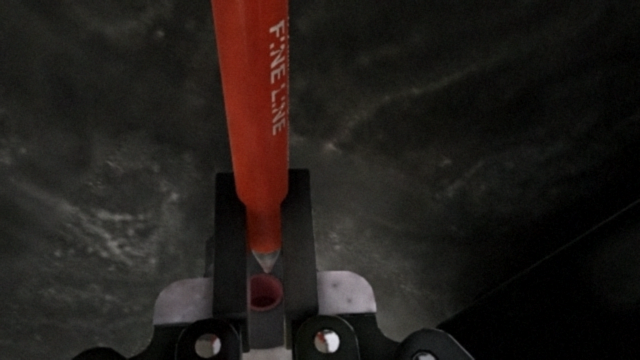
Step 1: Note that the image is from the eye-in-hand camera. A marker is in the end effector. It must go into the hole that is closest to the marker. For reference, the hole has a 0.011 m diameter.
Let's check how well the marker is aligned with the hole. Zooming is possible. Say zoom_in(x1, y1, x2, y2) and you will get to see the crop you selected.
zoom_in(180, 180, 340, 340)
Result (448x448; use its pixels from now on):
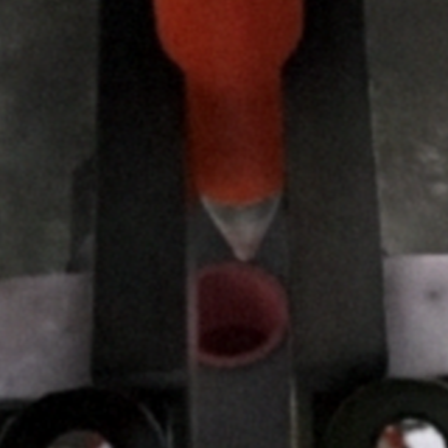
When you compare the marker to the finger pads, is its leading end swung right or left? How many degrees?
Right, 1°
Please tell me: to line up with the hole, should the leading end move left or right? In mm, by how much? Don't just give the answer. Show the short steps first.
Leading end at (245, 255), hole at (228, 312)
Gap along the axis ≈ 10.6 mm
Pushed straight in, it lands at (248, 310)
Its miss has a component of 19.4 px right
Scale that way ≈ 9.24 px/mm
Offset = 19.4 / 9.24 = 2.1 mm
Answer: Left, 2.1 mm
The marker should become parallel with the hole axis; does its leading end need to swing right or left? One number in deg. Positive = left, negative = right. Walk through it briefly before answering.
Leading end at (245, 255)
30 mm back along its center line: (235, 107)
If it were straight, that would be at (237, 67)
The difference has a component of 3.8 px left
At about 11.16 px/mm, that's 3.8 / 11.16 = 0.3 mm
Its back end leans asin(0.3 / 30) = 1° that way, so its leading end points right
Answer: 1
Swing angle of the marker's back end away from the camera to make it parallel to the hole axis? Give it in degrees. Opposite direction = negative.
8
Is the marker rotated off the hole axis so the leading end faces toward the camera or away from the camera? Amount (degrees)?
Away, 8°
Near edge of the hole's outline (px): (231, 356)
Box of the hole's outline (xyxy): [178, 270, 279, 356]
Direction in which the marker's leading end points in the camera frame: [-0.04, 0.57, 0.82]
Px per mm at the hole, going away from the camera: 7.9
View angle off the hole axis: 32°
